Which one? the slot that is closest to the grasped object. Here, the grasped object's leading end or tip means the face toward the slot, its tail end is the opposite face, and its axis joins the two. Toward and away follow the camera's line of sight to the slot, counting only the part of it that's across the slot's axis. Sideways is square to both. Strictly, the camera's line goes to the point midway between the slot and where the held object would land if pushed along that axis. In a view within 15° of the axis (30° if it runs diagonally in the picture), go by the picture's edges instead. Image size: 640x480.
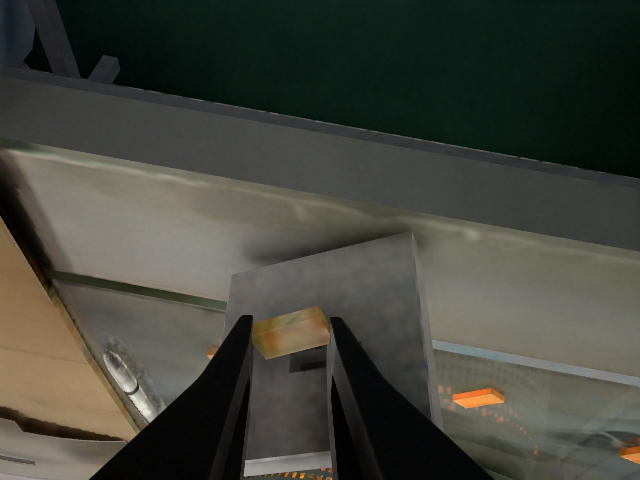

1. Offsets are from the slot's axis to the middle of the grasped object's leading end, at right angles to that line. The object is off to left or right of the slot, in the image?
Left
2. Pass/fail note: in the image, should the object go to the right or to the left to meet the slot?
To the right
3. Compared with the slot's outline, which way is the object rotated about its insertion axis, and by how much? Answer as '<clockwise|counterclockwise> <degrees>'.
counterclockwise 7
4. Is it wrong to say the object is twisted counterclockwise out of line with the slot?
No
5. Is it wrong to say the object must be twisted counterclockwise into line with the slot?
Yes
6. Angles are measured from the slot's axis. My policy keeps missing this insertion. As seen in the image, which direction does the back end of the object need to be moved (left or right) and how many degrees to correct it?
Left, 5 degrees
